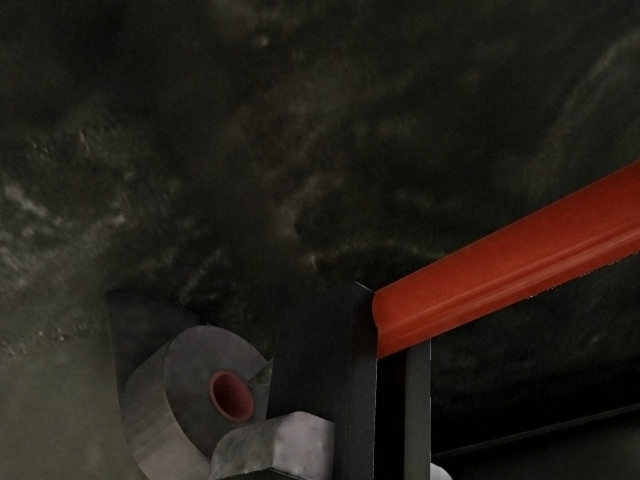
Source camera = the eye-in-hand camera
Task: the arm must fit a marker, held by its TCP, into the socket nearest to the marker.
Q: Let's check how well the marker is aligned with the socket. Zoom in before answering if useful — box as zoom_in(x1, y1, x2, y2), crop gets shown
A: zoom_in(180, 340, 280, 440)
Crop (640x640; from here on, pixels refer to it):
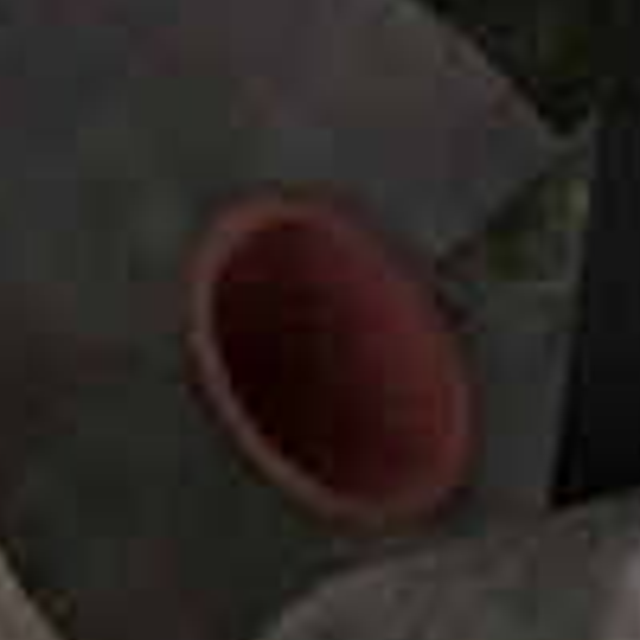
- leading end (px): (442, 282)
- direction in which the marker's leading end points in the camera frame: [-0.69, 0.41, 0.60]
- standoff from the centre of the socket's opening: 8 mm
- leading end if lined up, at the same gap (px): (467, 258)
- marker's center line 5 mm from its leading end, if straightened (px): (534, 214)
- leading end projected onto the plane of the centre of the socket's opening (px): (308, 381)

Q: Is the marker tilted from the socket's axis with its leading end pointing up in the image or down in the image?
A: up

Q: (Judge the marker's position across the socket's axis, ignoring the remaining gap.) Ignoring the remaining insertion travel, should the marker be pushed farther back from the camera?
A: Yes.

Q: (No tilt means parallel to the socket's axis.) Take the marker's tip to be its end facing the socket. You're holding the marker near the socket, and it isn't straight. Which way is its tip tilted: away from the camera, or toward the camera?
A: away

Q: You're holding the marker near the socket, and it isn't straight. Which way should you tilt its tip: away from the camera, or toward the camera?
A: toward
